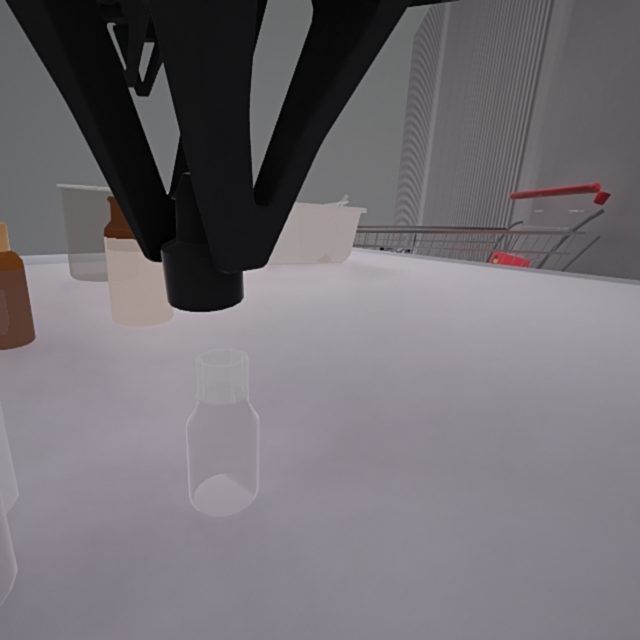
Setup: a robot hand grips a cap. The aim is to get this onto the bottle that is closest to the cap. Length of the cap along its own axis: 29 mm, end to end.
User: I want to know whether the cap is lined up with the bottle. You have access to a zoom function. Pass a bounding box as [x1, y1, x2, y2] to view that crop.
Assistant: [60, 160, 340, 440]
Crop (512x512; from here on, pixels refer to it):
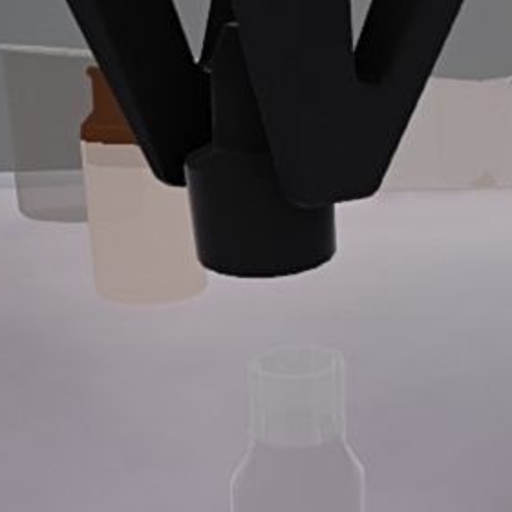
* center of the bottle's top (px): [296, 360]
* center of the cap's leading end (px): [268, 251]
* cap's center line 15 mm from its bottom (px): [257, 142]
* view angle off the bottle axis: 68°
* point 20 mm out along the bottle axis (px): [294, 224]
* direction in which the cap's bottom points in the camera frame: [-0.04, 0.90, 0.43]
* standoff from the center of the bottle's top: 0.0163 m
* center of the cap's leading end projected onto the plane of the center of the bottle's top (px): [271, 361]
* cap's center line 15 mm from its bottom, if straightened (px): [265, 140]
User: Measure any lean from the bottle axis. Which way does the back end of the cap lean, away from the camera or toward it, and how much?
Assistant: Toward the camera, 9 degrees.
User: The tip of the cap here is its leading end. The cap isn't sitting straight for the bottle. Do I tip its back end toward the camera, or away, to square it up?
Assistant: Away
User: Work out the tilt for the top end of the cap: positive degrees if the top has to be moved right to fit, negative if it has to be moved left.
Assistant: +4°
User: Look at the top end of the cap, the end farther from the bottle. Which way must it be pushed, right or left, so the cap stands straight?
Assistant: Right
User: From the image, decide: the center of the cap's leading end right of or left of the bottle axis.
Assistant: left
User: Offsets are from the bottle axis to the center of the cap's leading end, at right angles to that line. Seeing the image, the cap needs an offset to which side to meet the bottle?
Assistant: The right
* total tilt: 10°
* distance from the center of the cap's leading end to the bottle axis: 0.0035 m
